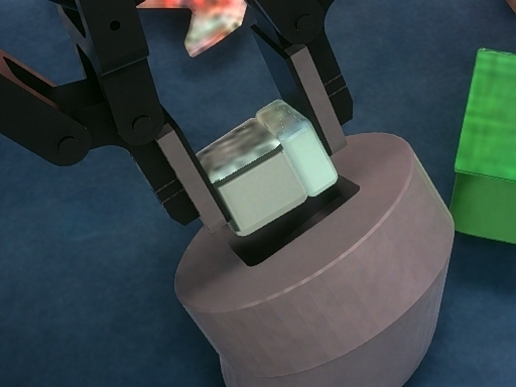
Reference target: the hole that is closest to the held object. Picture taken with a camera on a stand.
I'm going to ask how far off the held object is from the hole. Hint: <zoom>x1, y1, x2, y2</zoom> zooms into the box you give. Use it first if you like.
<zoom>160, 70, 440, 350</zoom>
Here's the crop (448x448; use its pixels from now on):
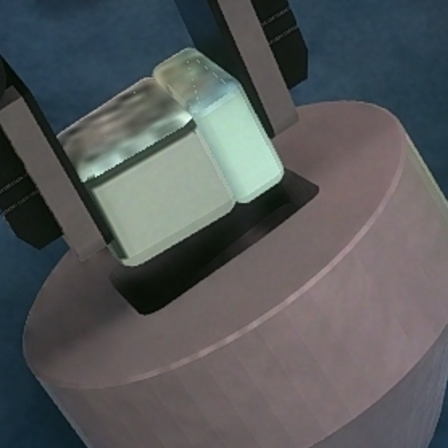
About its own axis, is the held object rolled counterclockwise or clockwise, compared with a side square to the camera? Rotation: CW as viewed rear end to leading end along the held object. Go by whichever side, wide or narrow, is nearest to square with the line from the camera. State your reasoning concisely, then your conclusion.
Across its leading end, its midline runs from (111, 252) to (265, 155)
Square to the camera, that would run from (109, 248) to (268, 159)
So it's rolled about 7° counterclockwise
Answer: Counterclockwise
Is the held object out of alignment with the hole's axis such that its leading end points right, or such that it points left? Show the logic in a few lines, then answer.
Leading end at (189, 204)
20 mm back along its center line: (138, 113)
If it were straight, that would be at (129, 114)
The difference has a component of 7.6 px right
At about 5.83 px/mm, that's 7.6 / 5.83 = 1.3 mm
Its rear end leans asin(1.3 / 20) = 4° that way, so its leading end points left
Answer: Left
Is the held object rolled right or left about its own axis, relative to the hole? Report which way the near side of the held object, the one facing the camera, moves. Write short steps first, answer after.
Across its leading end, its midline runs from (111, 252) to (265, 155)
Matched to the hole, that would run from (113, 254) to (263, 153)
So it's rolled about 4° left
Answer: Left
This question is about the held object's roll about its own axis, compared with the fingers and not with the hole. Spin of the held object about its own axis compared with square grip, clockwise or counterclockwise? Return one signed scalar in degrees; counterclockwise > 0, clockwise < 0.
-1
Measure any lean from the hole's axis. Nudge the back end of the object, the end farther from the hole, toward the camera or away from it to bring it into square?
Away from it
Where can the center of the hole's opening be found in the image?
(207, 234)
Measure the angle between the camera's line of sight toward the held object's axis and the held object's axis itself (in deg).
63°
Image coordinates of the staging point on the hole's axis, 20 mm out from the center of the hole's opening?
(149, 146)
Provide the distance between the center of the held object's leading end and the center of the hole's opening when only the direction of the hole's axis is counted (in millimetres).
6.8 mm
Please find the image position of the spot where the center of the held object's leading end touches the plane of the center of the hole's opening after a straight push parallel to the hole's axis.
(208, 233)
